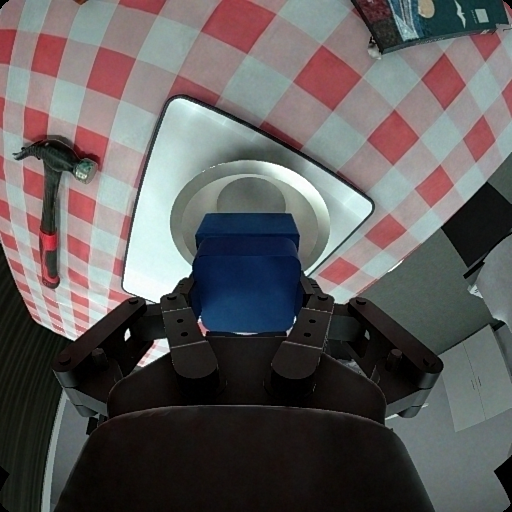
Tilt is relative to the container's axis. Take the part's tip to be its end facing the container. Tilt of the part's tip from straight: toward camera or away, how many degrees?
Away, 14°
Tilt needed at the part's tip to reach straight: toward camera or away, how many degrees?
Toward, 14°
